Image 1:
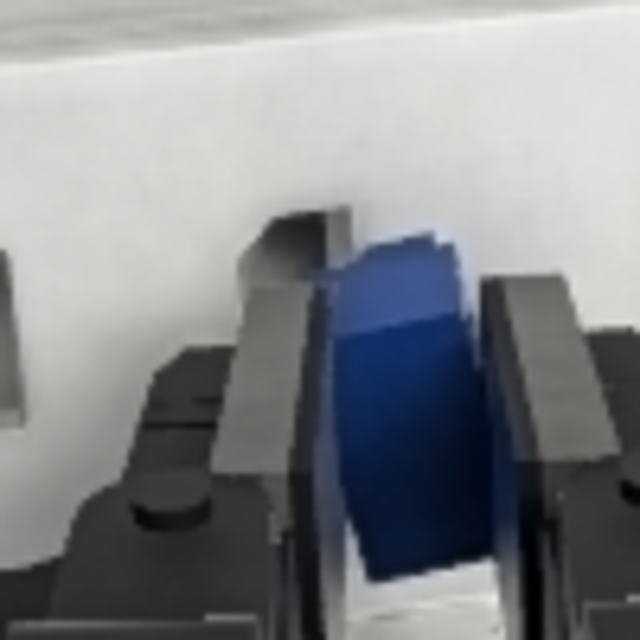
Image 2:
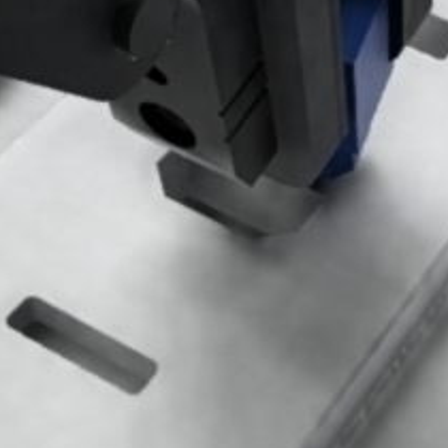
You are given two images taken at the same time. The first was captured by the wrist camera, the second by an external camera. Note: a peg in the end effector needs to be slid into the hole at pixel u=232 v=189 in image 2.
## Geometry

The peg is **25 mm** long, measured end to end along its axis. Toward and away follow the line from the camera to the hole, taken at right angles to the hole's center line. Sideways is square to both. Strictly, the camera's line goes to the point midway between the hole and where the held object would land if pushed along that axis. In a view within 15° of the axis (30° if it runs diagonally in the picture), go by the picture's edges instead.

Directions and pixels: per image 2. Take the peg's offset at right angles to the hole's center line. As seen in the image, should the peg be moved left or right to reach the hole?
Left

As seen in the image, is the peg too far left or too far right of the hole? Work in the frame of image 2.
Too far right

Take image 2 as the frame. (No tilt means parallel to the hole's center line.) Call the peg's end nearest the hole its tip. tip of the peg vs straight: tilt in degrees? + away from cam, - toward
+12°

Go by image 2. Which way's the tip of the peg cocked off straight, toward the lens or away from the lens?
Away

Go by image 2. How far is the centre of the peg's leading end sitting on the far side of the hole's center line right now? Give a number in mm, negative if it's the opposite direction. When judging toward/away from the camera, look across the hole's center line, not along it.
7

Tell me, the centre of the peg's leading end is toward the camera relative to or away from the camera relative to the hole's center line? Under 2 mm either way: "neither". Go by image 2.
away

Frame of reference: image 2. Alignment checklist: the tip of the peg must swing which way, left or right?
left

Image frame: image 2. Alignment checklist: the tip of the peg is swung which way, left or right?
right
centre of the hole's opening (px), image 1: [298, 315]
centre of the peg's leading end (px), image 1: [408, 328]
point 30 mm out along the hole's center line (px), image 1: [378, 461]
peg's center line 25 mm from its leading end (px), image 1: [414, 450]
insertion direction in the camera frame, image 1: [-0.28, -0.26, 0.92]
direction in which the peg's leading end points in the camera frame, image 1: [-0.05, -0.27, 0.96]
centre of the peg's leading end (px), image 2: [291, 138]
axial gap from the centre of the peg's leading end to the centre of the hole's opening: 1 mm
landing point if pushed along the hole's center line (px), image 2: [290, 147]
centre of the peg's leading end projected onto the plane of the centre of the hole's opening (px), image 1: [404, 322]
